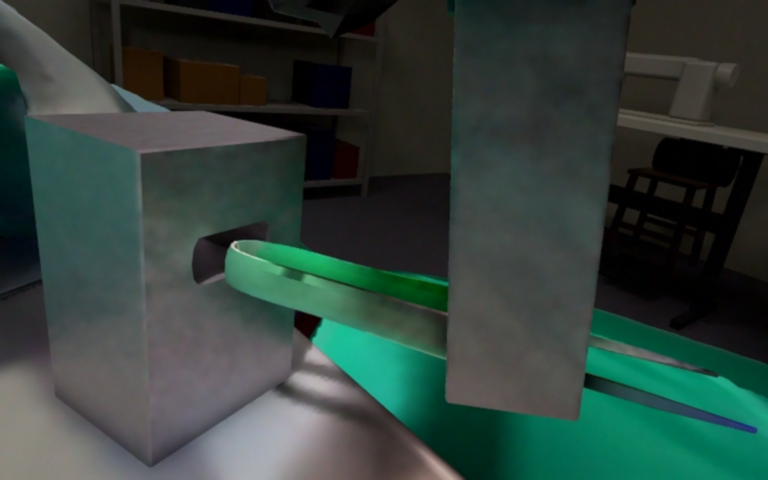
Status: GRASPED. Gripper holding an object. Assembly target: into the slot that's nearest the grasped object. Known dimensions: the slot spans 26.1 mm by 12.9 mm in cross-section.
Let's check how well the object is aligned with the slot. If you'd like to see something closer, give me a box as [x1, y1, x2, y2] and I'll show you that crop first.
[90, 10, 460, 380]
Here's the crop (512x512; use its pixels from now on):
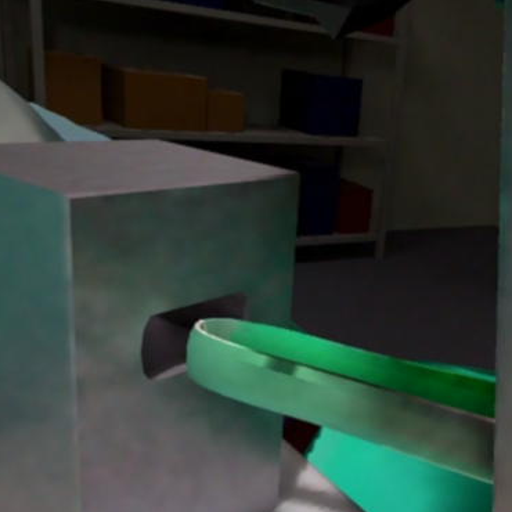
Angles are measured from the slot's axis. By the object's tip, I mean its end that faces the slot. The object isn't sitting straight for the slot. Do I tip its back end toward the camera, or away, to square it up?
Toward
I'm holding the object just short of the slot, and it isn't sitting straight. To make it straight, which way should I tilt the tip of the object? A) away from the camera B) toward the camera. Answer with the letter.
A
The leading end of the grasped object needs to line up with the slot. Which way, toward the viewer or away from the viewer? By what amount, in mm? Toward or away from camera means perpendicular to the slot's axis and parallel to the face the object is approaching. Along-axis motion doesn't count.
3.1 mm away
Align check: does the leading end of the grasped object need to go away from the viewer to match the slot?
Yes
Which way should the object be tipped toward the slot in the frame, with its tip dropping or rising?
rising
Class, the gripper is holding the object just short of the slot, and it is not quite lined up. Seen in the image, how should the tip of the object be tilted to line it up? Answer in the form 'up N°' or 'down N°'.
up 6°
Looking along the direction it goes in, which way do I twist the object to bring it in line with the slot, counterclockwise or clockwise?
Twist it 8° counterclockwise.
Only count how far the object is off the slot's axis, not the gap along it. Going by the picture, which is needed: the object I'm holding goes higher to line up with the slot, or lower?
higher
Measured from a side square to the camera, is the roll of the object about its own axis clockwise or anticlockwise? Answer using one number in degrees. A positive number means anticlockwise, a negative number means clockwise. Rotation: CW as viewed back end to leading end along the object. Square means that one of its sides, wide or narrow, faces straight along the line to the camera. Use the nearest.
20
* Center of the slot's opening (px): [198, 334]
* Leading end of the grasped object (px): [192, 342]
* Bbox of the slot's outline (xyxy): [140, 292, 248, 380]
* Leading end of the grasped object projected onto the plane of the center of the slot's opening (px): [184, 338]
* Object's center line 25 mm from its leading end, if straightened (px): [299, 386]
